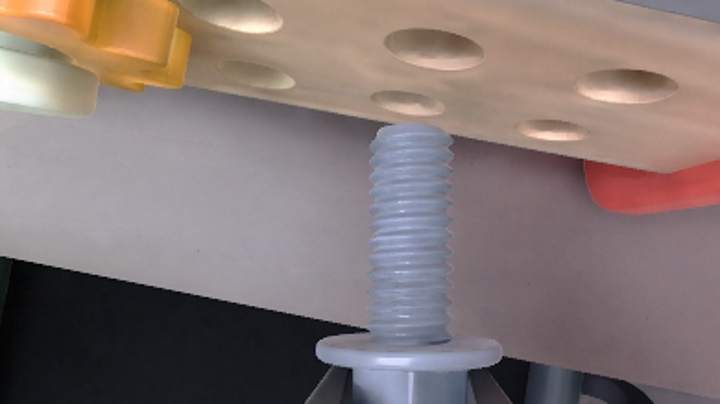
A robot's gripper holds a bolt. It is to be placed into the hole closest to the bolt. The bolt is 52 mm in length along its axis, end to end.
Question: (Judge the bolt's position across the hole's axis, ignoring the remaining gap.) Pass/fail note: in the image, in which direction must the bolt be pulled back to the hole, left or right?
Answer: Right
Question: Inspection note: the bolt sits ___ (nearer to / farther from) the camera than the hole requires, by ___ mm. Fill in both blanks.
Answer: Farther from, 11.9 mm
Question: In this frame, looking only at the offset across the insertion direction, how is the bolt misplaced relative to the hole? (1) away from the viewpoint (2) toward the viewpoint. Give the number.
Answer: 1
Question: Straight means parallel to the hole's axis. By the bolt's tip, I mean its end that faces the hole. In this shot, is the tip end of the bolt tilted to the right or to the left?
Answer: It's tilted to the left.
